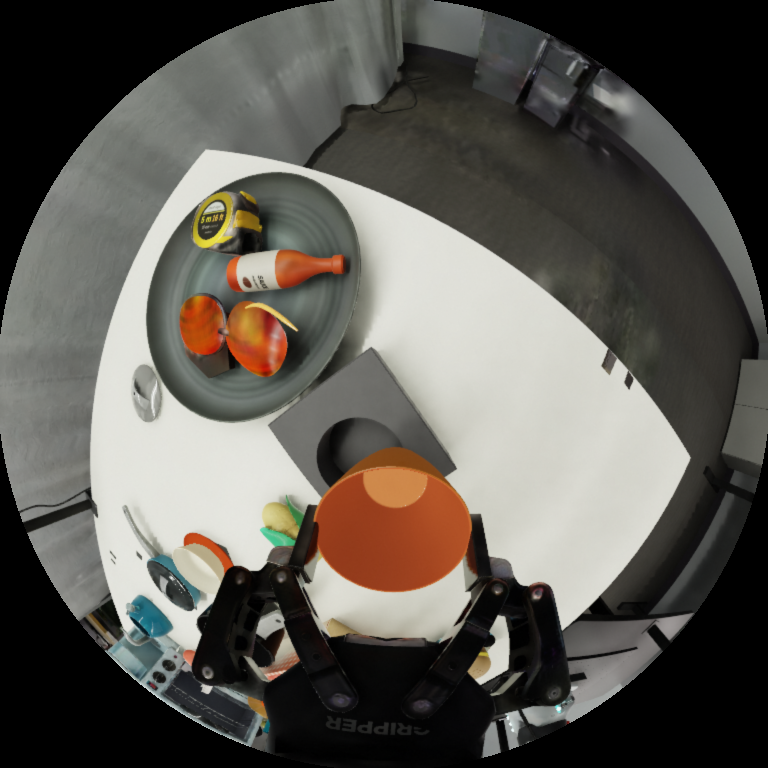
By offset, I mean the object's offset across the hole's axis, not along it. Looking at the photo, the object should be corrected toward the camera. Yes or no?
Yes
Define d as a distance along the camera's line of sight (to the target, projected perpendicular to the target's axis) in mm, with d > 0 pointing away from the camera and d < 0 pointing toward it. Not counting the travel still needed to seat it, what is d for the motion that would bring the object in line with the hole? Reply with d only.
-6
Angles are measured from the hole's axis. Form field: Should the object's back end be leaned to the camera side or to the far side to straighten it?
The back end should be leaned 2° to the far side.
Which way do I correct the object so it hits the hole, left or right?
left
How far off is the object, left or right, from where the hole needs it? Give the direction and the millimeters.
29 mm right
